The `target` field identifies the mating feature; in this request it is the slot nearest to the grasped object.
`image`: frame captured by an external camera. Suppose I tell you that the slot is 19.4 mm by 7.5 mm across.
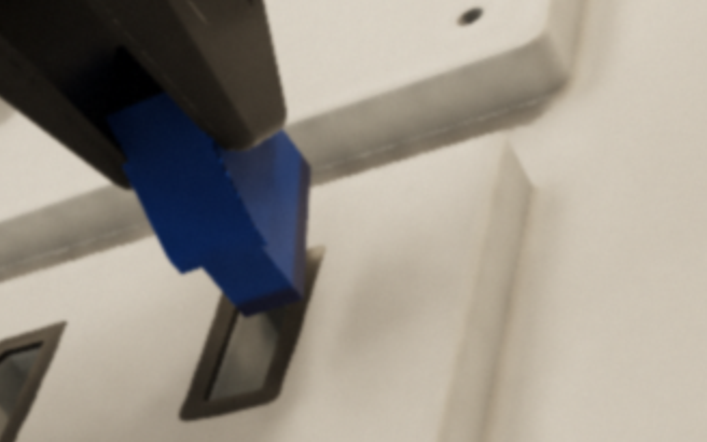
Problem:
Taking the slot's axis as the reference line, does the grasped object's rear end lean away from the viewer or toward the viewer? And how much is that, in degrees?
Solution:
Toward, 9°

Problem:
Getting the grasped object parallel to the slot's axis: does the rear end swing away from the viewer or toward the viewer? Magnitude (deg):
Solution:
Away, 9°

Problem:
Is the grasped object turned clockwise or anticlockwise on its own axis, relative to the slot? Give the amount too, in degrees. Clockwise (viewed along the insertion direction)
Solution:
Anticlockwise, 6°

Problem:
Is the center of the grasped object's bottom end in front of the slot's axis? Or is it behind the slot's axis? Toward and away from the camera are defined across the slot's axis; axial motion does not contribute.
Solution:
In front

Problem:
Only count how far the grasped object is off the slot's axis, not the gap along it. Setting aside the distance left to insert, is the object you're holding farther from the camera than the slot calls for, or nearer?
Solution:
Nearer

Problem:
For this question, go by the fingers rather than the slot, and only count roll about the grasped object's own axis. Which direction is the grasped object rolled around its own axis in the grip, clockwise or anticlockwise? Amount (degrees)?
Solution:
0°

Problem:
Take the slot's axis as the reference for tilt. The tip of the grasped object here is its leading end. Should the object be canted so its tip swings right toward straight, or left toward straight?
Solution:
Left

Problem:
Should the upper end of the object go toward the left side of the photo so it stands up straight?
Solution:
No

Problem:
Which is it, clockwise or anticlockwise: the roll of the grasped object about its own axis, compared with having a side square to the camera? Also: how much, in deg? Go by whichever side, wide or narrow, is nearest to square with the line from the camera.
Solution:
Clockwise, 29°

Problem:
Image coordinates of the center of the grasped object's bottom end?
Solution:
(278, 240)

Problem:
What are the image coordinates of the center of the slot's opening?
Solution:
(252, 332)

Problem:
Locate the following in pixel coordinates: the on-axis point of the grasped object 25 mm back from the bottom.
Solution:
(150, 75)

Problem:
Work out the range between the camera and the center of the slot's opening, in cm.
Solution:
17.6 cm

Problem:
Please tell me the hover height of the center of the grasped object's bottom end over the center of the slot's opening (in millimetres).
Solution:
10.3 mm

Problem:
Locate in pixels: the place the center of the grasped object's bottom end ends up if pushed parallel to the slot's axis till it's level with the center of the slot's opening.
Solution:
(324, 312)
